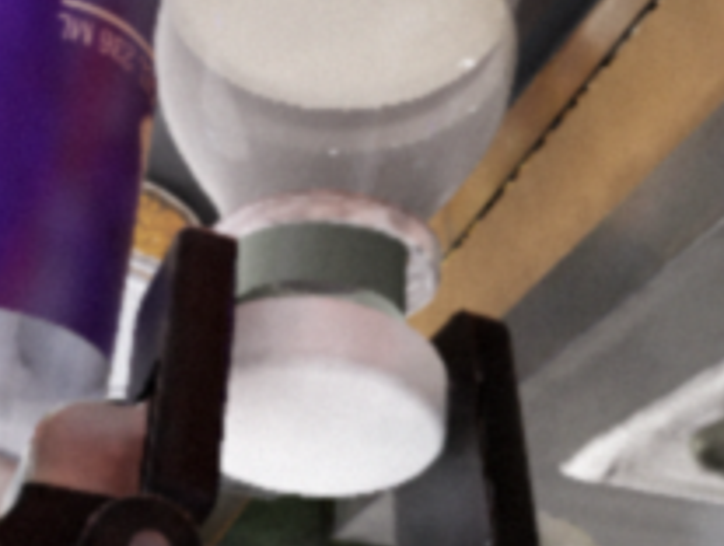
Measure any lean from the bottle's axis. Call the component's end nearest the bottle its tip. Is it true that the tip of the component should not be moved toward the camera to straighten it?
No
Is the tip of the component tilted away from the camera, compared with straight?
Yes
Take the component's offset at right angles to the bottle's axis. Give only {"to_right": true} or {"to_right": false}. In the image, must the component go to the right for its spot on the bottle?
{"to_right": true}
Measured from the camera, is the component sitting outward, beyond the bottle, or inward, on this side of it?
Inward
